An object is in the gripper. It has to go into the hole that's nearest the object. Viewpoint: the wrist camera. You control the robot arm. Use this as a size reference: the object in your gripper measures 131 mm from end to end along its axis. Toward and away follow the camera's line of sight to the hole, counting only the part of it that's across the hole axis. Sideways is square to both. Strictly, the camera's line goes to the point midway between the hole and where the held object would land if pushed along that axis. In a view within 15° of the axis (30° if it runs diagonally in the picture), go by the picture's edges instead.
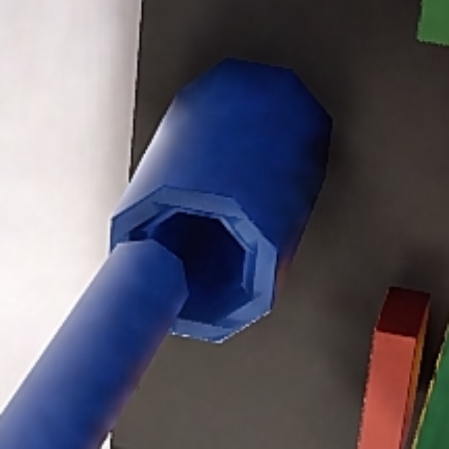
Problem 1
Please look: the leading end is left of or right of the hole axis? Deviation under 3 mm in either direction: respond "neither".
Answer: left

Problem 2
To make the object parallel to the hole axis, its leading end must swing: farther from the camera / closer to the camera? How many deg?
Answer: closer, 11 degrees

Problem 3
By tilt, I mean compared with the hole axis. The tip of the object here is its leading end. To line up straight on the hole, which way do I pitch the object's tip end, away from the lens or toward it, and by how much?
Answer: Toward the lens, 11°
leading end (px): (149, 273)
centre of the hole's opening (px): (191, 265)
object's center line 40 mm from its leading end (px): (57, 420)
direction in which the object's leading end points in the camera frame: [0.20, -0.41, 0.89]
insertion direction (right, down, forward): [0.24, -0.57, 0.79]
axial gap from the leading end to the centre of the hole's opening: 2.9 mm
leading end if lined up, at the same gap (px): (185, 279)
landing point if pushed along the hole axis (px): (156, 259)
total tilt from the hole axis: 11 degrees
